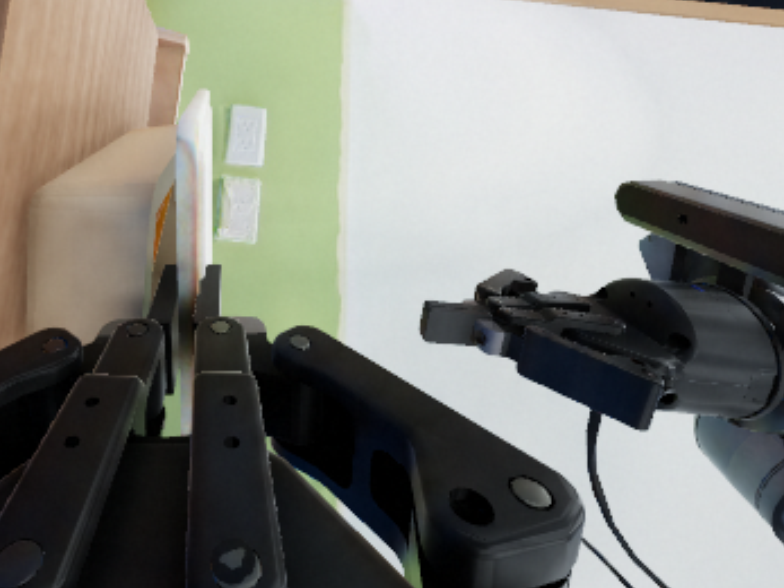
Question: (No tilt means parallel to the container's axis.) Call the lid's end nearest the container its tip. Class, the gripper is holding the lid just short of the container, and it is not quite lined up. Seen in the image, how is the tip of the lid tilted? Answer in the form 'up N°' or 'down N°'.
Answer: down 6°
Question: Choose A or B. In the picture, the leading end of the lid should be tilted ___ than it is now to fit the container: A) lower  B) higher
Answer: B
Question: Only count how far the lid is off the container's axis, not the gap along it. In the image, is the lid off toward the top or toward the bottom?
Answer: Top
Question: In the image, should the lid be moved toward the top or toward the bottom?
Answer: Bottom
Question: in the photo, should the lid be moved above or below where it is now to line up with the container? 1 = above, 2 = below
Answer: 2
